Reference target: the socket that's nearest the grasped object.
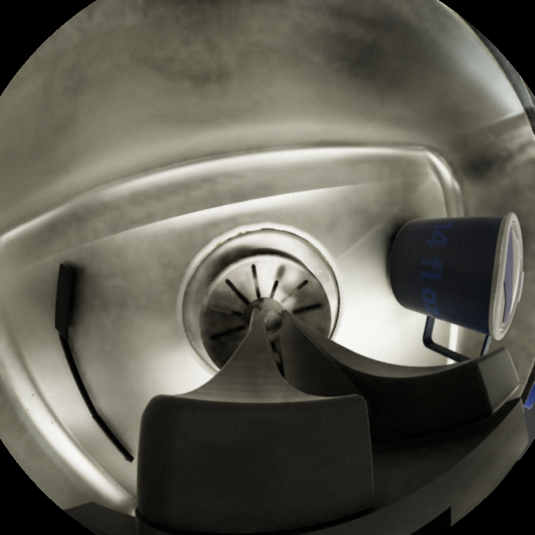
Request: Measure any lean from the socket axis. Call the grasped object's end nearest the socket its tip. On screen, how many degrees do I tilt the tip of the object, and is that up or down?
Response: 13°, up

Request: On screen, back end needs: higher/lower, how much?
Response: Lower, 13°

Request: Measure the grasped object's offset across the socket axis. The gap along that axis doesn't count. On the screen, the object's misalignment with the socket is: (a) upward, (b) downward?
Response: (b) downward

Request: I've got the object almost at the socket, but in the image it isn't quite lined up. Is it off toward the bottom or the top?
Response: bottom

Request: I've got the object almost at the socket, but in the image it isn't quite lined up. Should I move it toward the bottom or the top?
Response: top

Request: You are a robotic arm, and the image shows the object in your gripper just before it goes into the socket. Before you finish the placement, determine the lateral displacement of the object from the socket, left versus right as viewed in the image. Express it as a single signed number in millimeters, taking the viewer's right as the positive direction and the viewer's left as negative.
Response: -4 mm

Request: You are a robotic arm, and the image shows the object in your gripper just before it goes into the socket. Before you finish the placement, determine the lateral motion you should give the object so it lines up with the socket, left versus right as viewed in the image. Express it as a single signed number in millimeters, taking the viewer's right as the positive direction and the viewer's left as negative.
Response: +4 mm
